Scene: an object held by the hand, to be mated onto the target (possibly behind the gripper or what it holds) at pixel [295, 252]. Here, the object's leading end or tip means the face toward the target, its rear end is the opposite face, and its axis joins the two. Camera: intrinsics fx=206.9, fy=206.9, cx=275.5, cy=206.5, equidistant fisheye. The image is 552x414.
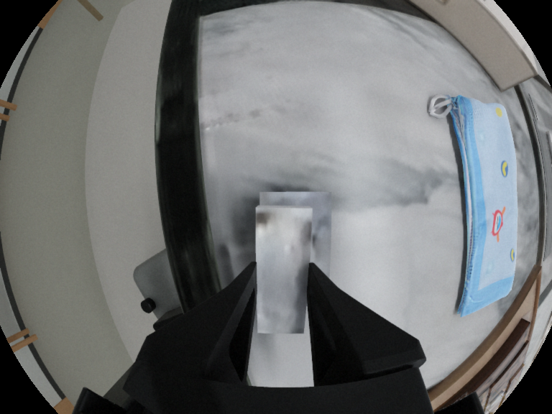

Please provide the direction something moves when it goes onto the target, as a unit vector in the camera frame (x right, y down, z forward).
[0.02, -0.02, 1.00]
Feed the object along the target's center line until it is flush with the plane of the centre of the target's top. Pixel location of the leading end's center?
(282, 267)
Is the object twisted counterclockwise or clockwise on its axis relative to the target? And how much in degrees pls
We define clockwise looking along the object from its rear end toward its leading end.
1° clockwise
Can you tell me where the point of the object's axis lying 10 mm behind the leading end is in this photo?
(282, 278)
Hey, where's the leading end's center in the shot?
(282, 271)
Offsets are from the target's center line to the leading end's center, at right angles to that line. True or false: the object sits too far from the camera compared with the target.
True
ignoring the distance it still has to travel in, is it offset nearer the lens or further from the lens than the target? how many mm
further from the lens, 8 mm
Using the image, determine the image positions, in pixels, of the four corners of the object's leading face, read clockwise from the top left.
(258, 205), (309, 206), (302, 322), (259, 322)
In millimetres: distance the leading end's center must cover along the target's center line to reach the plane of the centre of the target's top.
Hard to tell when looking along the axis: about 3 to 17 mm. A look from the side would settle it.
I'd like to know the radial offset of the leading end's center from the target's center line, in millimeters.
13
